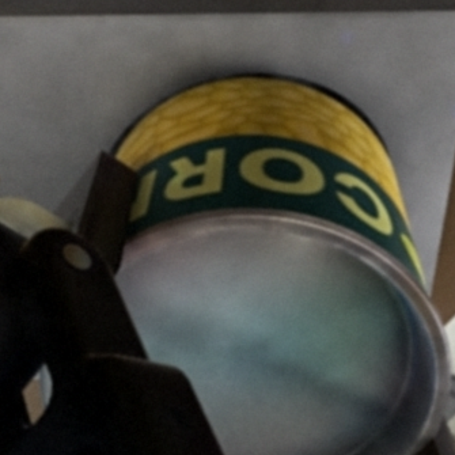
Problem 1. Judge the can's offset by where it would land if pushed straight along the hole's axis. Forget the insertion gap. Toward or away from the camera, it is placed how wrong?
Too much toward the camera

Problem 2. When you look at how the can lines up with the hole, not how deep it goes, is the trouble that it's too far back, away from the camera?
No

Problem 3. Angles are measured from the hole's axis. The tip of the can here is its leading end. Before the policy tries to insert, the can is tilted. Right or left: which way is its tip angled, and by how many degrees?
Right, 6 degrees

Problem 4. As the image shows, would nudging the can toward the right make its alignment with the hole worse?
Yes

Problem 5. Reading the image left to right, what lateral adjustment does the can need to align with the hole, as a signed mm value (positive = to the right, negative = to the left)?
-1 mm

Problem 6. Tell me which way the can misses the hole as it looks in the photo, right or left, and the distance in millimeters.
Right, 1 millimeter

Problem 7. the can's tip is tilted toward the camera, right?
no

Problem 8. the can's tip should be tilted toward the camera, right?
yes

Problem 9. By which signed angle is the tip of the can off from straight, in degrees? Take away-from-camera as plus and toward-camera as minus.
+8°
